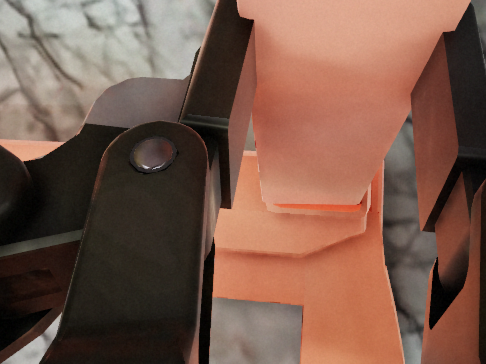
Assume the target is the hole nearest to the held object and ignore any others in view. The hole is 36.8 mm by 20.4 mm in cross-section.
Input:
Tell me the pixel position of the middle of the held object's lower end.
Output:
(311, 177)
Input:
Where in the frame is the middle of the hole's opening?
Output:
(316, 184)
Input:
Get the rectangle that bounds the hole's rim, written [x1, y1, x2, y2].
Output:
[271, 156, 363, 212]
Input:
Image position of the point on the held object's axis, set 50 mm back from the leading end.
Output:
(321, 125)
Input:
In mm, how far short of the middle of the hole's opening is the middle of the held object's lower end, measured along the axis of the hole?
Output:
Unclear from nearly end-on: probably 0 to 15 mm. A look from the side would settle it.
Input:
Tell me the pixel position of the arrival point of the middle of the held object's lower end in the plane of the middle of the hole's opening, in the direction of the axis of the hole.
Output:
(317, 175)
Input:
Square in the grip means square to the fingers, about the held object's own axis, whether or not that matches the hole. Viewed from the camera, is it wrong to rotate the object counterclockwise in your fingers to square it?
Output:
Yes
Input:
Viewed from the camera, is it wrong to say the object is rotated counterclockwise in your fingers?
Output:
No
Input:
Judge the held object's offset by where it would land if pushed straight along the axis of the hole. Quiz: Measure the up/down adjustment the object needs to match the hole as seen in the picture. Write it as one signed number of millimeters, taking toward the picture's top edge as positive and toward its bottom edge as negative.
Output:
-3 mm
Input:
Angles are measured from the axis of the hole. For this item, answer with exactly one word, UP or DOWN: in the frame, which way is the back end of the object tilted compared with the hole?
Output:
UP
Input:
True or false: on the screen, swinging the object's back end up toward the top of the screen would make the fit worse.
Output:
True
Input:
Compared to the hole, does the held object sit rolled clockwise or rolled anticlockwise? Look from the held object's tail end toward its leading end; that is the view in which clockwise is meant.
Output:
Anticlockwise
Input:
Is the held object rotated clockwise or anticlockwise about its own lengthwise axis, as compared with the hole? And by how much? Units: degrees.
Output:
Anticlockwise, 4°
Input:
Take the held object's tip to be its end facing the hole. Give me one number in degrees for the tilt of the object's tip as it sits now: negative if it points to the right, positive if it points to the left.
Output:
+13°
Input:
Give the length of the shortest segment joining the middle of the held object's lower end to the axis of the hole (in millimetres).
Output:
3 mm
